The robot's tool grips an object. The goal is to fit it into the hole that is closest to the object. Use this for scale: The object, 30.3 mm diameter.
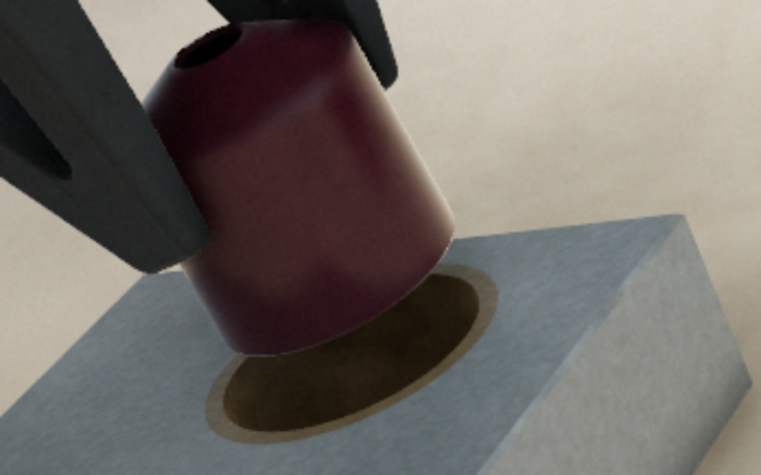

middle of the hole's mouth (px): (350, 350)
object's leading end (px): (338, 276)
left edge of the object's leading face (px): (222, 340)
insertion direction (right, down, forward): [0.36, 0.83, 0.42]
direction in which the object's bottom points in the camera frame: [0.41, 0.79, 0.45]
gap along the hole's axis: 6.1 mm
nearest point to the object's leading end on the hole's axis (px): (329, 306)
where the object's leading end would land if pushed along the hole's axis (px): (358, 320)

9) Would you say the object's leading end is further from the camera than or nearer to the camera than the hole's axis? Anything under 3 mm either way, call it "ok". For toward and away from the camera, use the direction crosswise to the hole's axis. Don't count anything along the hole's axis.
further

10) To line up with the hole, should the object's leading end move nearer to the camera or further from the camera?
nearer

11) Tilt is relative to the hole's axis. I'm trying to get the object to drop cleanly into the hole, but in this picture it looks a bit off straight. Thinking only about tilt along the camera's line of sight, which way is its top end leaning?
Toward the camera

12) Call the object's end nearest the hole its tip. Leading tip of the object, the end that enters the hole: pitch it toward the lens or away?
Toward the lens

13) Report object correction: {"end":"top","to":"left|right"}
{"end":"top","to":"right"}

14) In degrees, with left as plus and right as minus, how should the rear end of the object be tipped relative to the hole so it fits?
-4°
